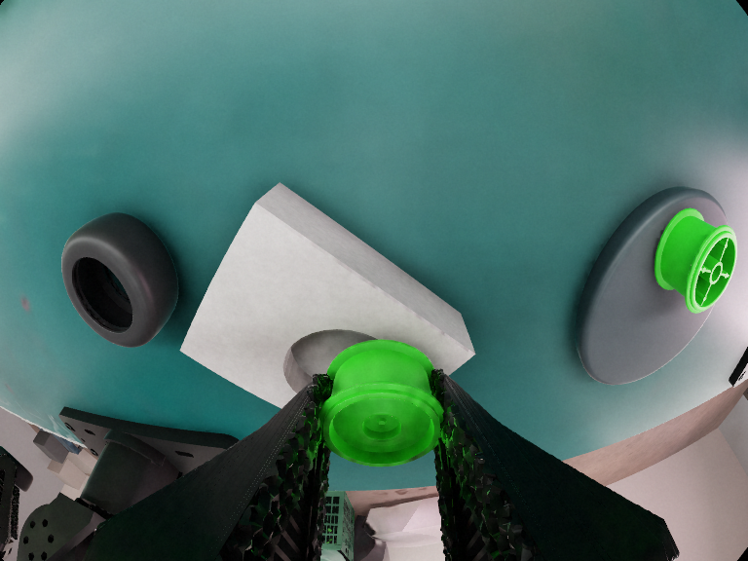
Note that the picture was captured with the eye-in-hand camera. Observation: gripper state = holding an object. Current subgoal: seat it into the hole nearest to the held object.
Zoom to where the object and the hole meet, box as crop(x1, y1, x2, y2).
crop(210, 180, 580, 550)
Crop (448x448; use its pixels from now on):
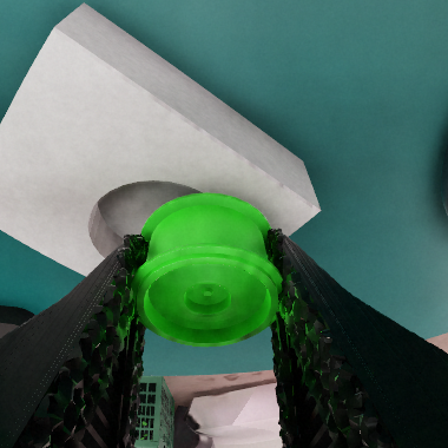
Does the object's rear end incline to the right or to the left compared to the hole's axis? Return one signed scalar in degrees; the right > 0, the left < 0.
-1
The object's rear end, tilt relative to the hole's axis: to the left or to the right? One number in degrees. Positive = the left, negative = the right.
+1
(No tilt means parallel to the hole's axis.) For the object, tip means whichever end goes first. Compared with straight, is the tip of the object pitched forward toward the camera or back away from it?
The tip is pitched back away from the camera.
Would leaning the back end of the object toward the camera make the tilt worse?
Yes
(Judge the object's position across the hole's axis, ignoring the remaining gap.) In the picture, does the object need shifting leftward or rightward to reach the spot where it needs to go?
It needs shifting leftward.
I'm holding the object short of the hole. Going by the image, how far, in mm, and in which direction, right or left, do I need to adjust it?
12.4 mm, left
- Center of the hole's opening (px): (159, 237)
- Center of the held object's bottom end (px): (206, 244)
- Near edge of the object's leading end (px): (211, 189)
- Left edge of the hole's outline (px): (88, 231)
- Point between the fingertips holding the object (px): (207, 252)
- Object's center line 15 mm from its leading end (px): (207, 286)
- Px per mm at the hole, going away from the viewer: 2.6
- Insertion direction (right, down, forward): [0.00, -0.50, 0.87]
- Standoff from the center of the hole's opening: 2.4 mm
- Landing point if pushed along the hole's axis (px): (206, 237)
